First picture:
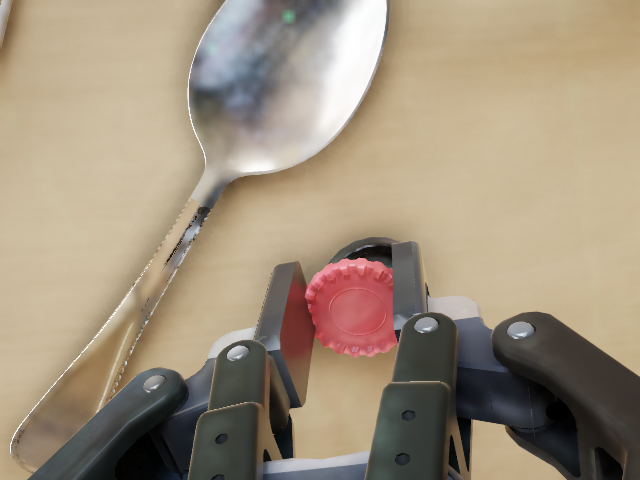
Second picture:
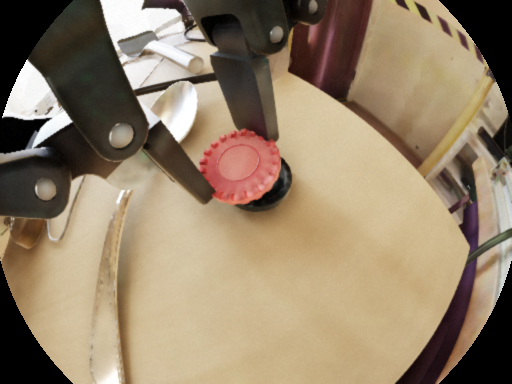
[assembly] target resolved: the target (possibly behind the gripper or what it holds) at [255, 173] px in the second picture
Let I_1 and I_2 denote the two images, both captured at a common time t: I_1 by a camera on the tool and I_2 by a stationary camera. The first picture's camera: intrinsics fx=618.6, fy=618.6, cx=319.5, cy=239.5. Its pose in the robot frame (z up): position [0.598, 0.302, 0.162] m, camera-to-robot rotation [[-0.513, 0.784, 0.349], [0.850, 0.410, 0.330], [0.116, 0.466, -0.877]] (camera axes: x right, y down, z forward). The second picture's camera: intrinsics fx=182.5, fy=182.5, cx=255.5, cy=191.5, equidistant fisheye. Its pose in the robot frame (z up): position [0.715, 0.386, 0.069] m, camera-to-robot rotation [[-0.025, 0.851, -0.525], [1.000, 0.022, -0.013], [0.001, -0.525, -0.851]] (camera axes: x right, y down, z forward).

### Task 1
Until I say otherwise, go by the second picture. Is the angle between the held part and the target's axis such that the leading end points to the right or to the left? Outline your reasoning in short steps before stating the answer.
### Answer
Leading end at x=240, y=167
10 mm back along its center line: x=232, y=152
If it were straight, that would be at x=238, y=149
The difference has a component of 5.5 px to the left
At about 2.86 px/mm, that's 5.5 / 2.86 = 1.9 mm
Its tail end leans asin(1.9 / 10) = 11° that way, so its leading end points to the right
Final answer: right

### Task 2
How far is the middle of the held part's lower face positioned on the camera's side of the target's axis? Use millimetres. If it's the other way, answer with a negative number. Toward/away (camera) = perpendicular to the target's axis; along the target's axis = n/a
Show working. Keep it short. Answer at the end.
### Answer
The second picture: leading end at x=240, y=167, target at x=255, y=173
The first picture: leading end at x=358, y=303, target at x=375, y=290
Let g be the gap along the axis, d the offset away from the second picture's camera, and s the offset to the right in the second picture
s ≈ -6.3 mm
In the second picture it looks 2.5 mm out along the axis: 0.61 g + 0.79 d + 0.05 s = 2.5
In the first picture it looks 1.9 mm out along the axis: 0.57 g - 0.58 d + 0.58 s = 1.9
Solving: g = 7.5 mm, d = -2.2 mm
Final answer: 2.2

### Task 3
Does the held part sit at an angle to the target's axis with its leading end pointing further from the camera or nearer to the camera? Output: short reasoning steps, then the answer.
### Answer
Leading end at x=240, y=167
10 mm back along its center line: x=232, y=152
If it were straight, that would be at x=238, y=149
The difference has a component of 2.3 px nearer to the camera
At about 2.02 px/mm, that's 2.3 / 2.02 = 1.1 mm
Its tail end leans asin(1.1 / 10) = 6° that way, so its leading end points further from the camera
Final answer: further

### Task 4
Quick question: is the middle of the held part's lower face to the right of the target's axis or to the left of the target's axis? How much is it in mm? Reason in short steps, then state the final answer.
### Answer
Leading end at x=240, y=167, target at x=255, y=173
Gap along the axis ≈ 7.5 mm
Pushed straight on, it lands at x=241, y=178
Its miss has a component of 14.7 px to the left
Scale that way ≈ 2.33 px/mm
Offset = 14.7 / 2.33 = 6.3 mm
Final answer: 6.3 mm left

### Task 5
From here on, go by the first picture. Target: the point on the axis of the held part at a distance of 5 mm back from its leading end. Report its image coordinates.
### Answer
x=357, y=313

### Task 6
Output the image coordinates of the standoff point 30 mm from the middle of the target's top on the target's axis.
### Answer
x=398, y=352

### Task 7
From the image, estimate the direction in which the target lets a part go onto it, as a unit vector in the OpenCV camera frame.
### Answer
[-0.12, -0.47, 0.88]

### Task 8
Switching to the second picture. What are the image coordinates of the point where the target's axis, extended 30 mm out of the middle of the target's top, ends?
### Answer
x=256, y=115

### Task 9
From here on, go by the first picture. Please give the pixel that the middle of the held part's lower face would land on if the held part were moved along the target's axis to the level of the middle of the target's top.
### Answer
x=354, y=290

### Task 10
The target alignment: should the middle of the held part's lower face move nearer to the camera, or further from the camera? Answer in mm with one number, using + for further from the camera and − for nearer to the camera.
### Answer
2.8
